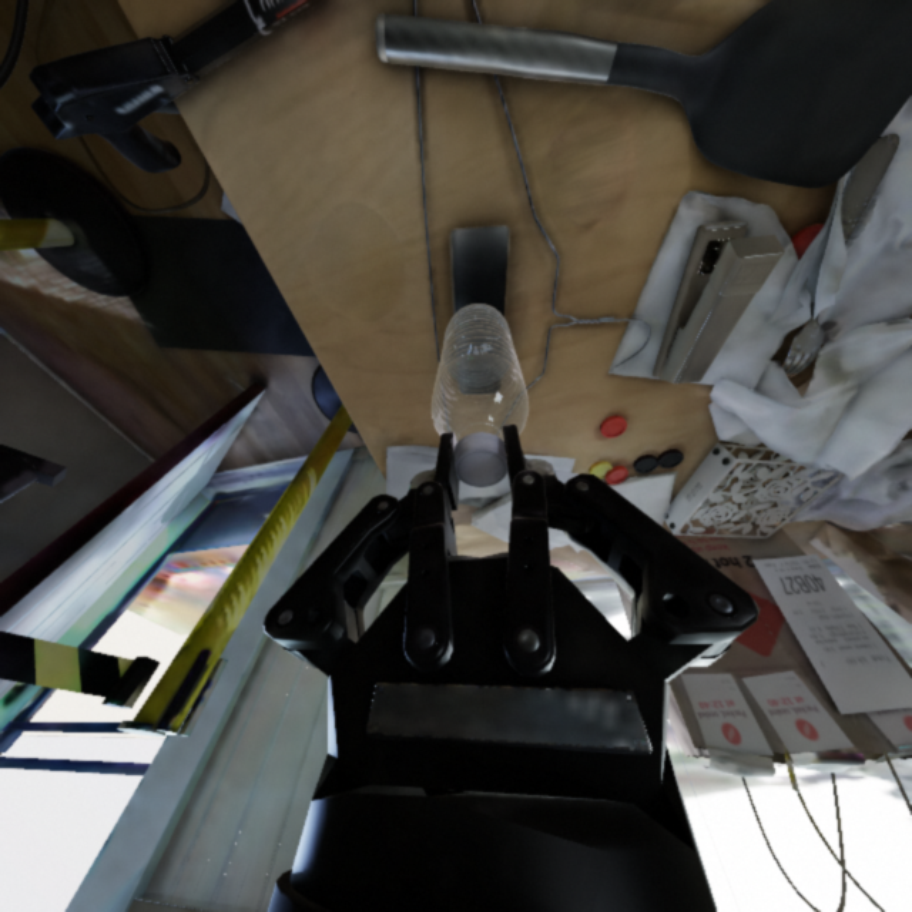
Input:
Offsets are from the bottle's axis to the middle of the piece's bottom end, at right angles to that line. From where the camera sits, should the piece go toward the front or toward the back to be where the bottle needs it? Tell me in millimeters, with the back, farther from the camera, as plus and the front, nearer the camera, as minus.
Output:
+1.5 mm

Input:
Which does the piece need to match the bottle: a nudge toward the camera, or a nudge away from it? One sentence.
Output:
It needs a nudge away from the camera.

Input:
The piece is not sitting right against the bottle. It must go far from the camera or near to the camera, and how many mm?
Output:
Far from the camera, by 1.5 mm.
